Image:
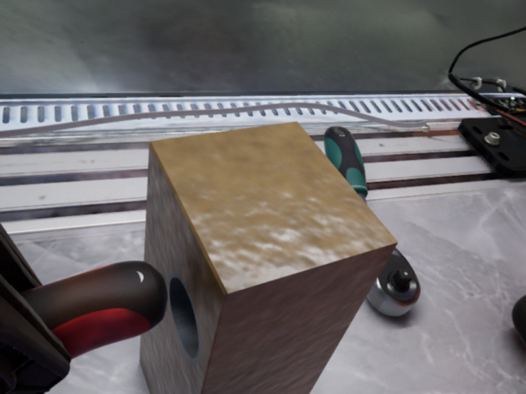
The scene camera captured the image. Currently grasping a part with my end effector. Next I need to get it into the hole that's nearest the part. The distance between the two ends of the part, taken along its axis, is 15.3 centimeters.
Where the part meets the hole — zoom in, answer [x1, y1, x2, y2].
[0, 94, 300, 394]
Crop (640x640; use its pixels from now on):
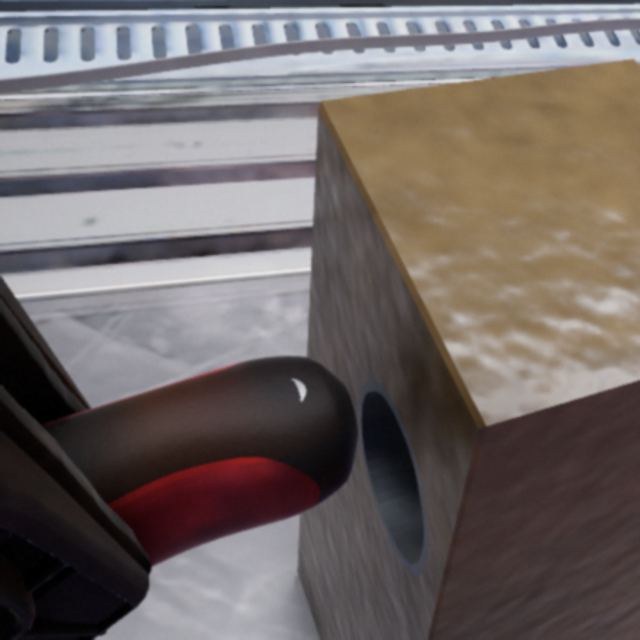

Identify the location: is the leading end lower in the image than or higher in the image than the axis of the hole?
higher

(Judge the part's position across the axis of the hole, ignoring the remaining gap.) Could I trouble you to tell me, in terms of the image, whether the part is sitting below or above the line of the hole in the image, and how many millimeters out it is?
Above, 9.5 mm

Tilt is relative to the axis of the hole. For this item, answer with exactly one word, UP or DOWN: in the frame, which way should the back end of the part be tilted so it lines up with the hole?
UP

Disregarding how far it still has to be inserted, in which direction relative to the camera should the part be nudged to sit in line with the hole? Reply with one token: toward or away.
away

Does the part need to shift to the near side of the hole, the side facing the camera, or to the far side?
far

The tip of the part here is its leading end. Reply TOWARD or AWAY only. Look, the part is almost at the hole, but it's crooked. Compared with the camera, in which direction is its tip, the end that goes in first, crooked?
TOWARD

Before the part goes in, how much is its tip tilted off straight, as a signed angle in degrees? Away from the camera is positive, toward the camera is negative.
-5°
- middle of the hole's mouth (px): (391, 475)
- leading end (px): (349, 410)
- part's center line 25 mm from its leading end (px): (145, 480)
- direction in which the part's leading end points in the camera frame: [0.89, -0.26, 0.38]
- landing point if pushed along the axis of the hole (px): (380, 401)
